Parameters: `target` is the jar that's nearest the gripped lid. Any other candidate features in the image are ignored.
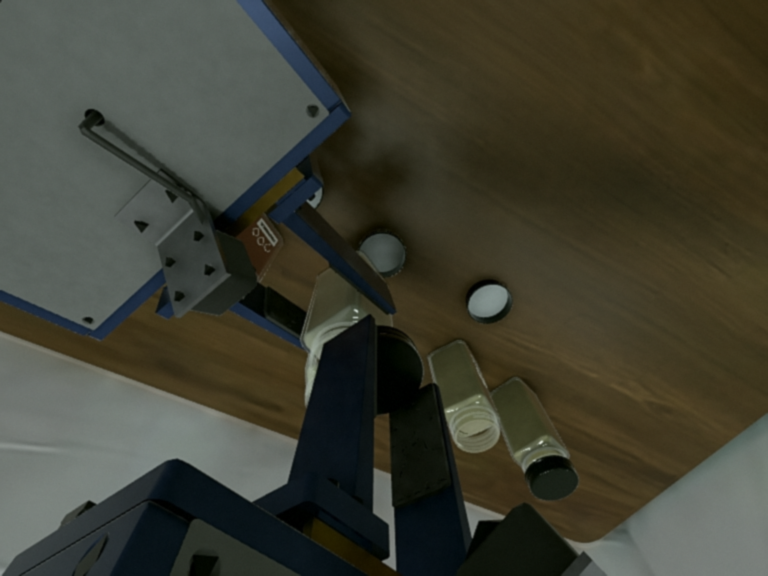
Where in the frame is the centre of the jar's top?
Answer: [346, 369]
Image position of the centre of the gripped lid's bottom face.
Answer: [375, 364]
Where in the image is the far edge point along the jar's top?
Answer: [346, 397]
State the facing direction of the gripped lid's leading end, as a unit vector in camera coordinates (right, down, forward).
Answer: [-0.21, -0.34, 0.92]
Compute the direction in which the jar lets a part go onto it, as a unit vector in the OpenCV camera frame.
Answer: [-0.03, -0.43, 0.90]
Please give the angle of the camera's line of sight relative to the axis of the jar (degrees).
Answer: 37.6°
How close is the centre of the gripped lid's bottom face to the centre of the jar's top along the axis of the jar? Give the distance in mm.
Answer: 5 mm
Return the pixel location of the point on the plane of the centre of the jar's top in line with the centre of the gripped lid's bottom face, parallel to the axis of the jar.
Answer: [375, 358]
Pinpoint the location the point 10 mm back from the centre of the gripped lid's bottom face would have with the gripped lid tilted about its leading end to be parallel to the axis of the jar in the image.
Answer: [376, 378]
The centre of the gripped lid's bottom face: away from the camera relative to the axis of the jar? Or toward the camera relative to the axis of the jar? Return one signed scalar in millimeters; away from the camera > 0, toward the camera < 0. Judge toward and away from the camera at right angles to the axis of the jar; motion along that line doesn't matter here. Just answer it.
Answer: -7
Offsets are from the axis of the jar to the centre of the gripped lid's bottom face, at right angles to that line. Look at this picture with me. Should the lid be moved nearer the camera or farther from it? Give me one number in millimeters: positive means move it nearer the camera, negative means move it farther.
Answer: -7 mm
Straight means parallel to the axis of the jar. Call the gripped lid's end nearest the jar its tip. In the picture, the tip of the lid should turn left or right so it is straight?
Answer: right
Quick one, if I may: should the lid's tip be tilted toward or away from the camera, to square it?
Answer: Toward
